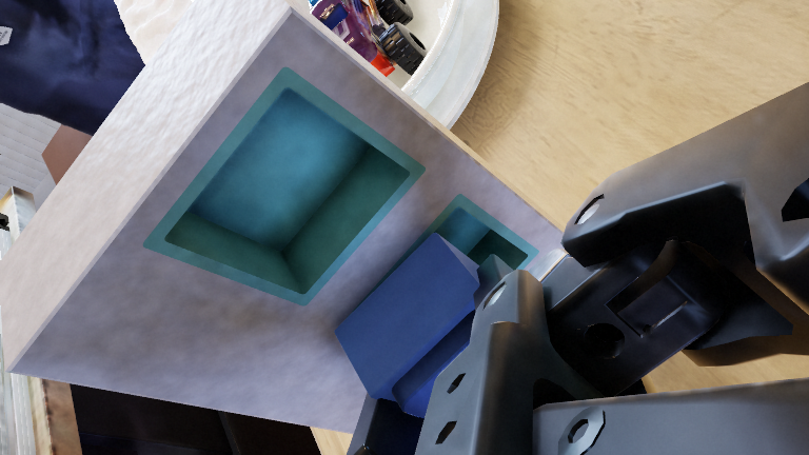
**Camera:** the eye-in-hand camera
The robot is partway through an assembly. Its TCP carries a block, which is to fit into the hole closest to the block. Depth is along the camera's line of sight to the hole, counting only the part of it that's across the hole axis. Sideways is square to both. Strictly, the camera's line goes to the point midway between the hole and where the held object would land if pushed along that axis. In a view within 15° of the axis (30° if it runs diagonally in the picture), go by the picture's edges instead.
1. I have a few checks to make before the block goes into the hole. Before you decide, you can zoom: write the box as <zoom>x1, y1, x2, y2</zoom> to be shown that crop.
<zoom>220, 45, 630, 455</zoom>
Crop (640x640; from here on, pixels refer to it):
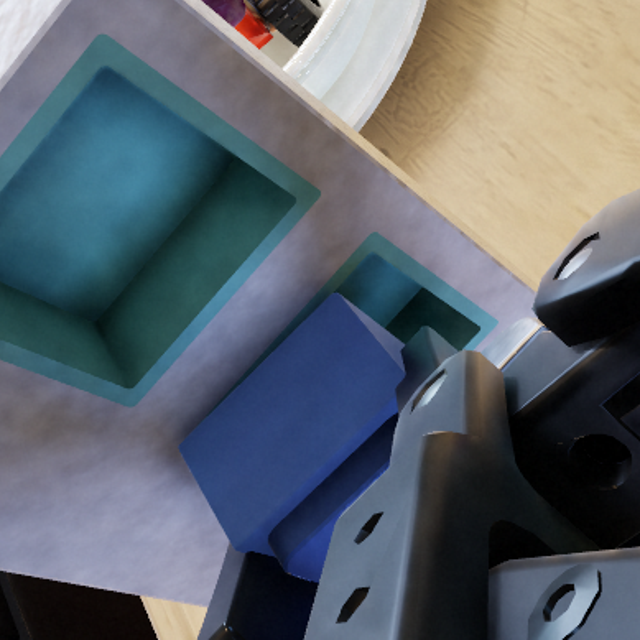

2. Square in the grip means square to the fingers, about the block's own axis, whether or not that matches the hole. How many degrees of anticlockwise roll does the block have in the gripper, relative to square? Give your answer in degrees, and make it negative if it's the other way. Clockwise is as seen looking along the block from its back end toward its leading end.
-4

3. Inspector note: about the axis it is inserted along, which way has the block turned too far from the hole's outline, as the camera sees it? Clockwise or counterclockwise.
clockwise

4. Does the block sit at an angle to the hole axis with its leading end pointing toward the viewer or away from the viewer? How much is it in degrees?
toward, 1 degree

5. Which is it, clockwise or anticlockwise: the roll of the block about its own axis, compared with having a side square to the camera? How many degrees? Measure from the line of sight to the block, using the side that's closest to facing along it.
anticlockwise, 14 degrees

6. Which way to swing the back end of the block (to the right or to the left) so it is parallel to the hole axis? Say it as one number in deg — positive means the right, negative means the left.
0
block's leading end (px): [312, 404]
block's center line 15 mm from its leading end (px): [364, 476]
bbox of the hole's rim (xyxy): [215, 250, 482, 472]
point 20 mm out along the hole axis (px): [431, 466]
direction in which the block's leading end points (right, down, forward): [-0.46, -0.59, 0.66]

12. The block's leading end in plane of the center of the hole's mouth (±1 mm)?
yes
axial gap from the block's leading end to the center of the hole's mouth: 0.3 mm
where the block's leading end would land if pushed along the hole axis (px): [311, 402]
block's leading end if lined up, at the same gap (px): [357, 374]
